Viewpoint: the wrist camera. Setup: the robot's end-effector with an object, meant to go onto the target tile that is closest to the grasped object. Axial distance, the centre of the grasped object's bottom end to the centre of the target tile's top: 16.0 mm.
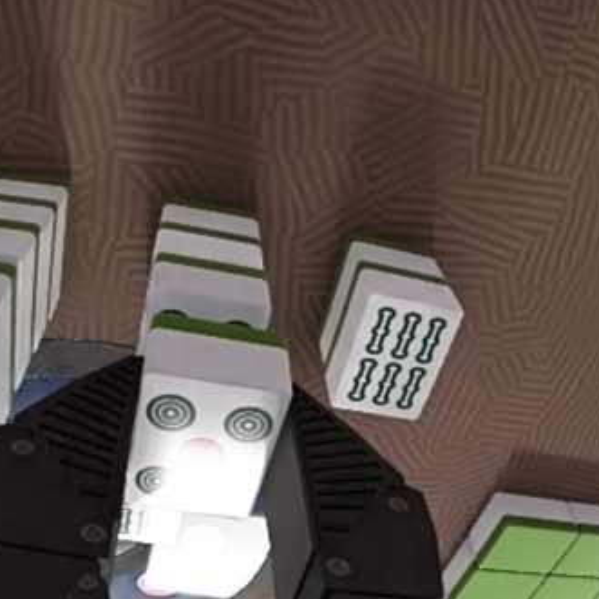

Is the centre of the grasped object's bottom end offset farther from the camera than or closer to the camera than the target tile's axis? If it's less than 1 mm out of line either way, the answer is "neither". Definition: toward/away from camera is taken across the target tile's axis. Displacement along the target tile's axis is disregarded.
closer
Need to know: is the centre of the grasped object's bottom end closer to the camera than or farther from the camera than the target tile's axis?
closer
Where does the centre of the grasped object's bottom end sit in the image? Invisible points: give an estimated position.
[204, 391]
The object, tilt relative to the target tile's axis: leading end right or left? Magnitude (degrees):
right, 1°
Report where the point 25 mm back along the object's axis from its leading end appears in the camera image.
[201, 455]
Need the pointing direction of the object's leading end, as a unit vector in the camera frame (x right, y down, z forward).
[0.05, -0.65, 0.76]
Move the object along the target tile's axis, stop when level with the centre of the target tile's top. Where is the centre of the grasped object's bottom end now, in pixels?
[206, 360]
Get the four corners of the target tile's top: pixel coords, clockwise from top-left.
[149, 286], [273, 307], [236, 437], [128, 420]
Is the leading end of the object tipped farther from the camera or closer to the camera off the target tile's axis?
closer
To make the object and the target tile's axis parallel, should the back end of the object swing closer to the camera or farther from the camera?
closer
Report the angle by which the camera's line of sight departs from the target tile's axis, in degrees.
35°
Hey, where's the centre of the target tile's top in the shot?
[196, 367]
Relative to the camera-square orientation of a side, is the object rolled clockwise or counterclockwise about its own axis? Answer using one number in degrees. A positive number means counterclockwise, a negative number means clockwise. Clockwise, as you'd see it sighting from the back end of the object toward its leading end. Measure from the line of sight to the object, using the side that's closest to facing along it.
-8
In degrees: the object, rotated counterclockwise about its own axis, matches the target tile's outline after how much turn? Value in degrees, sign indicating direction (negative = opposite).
0
